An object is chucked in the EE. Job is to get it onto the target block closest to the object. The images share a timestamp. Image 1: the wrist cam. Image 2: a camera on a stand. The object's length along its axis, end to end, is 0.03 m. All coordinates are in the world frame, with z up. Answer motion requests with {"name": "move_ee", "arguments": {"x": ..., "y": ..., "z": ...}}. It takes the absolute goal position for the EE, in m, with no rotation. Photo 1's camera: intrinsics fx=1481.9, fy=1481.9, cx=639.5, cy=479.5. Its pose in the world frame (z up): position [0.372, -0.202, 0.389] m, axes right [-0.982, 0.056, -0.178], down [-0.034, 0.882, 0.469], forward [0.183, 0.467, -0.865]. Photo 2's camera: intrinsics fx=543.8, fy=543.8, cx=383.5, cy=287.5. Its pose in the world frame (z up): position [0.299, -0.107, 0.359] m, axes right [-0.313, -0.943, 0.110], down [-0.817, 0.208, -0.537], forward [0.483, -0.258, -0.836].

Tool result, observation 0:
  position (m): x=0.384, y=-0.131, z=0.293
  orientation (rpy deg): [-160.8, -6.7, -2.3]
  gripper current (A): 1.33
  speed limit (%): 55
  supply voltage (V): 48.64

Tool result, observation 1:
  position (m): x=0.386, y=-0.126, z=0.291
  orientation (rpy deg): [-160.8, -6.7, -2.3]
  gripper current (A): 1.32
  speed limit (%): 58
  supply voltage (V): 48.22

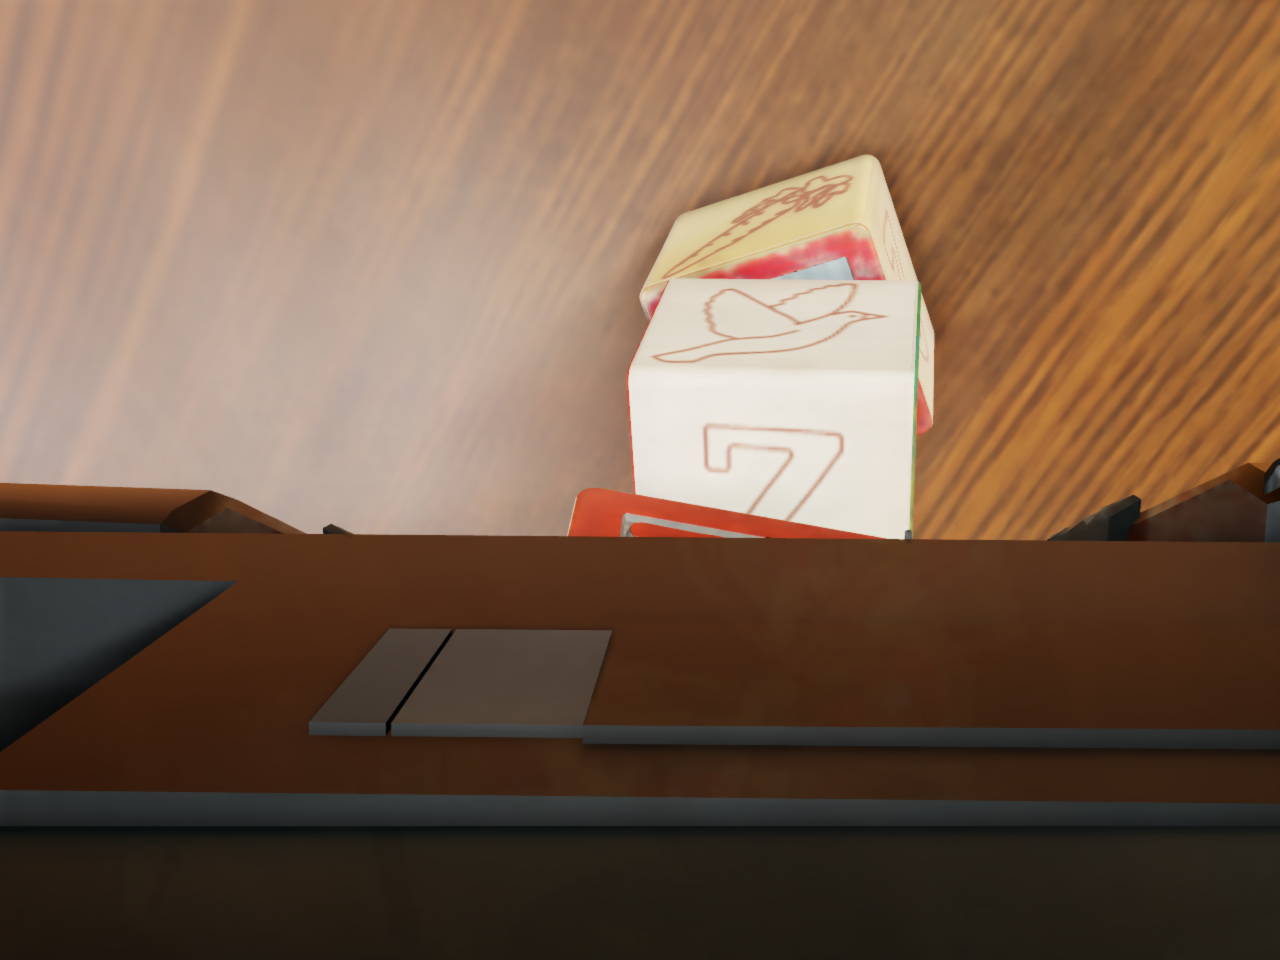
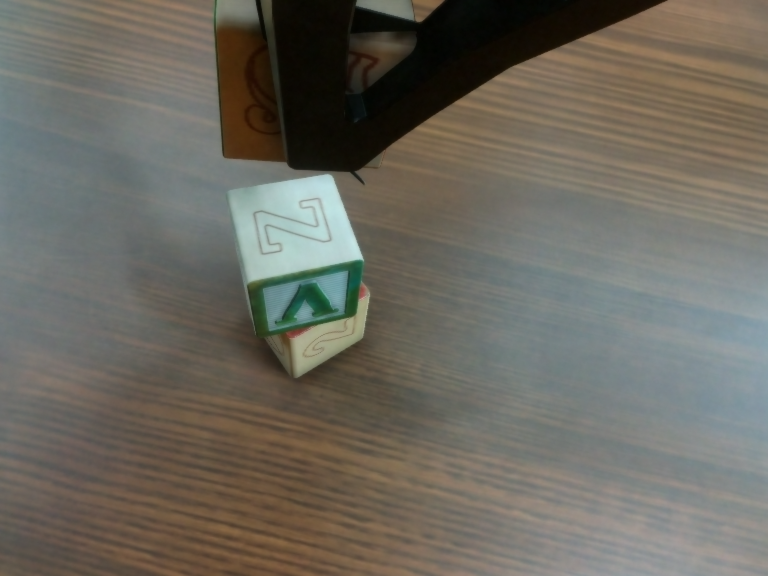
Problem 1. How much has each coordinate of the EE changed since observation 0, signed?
x=0.002, y=0.005, z=-0.002
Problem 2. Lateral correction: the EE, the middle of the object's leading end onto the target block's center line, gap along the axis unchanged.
{"name": "move_ee", "arguments": {"x": 0.386, "y": -0.123, "z": 0.291}}
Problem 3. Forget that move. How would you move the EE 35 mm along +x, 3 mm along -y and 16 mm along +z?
{"name": "move_ee", "arguments": {"x": 0.421, "y": -0.129, "z": 0.307}}
